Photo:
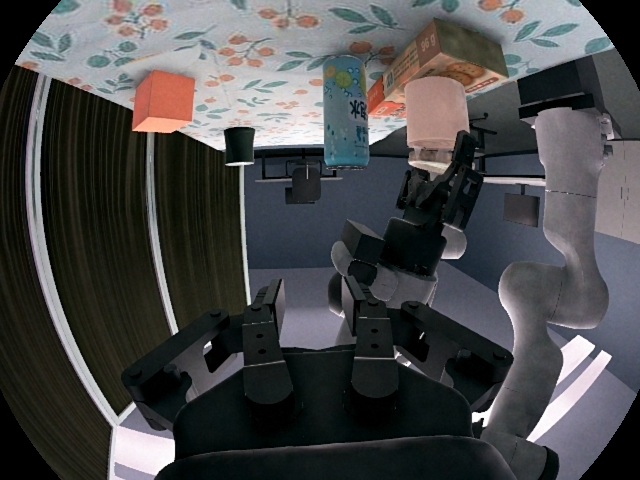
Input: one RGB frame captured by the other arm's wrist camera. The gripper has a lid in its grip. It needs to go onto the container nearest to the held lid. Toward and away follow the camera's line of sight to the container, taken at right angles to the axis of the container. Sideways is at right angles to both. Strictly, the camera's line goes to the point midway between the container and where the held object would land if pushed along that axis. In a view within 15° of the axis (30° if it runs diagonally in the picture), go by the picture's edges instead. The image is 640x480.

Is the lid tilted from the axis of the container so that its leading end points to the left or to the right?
right
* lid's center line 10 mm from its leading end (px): (441, 167)
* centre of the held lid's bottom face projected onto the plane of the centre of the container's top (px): (441, 143)
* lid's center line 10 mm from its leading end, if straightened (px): (442, 167)
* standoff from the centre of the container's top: 19 mm
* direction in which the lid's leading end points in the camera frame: [0.13, -0.97, -0.22]
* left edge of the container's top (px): (408, 143)
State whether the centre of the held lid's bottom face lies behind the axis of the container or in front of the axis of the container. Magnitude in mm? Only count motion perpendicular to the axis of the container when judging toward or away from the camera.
Can't tell exactly from this view: somewhere between 20 mm in front and 7 mm behind. I'd look again from closer, or from another side.
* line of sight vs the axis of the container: 79.6°
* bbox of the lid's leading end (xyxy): [409, 150, 474, 167]
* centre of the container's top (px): (438, 143)
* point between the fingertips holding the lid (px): (448, 135)
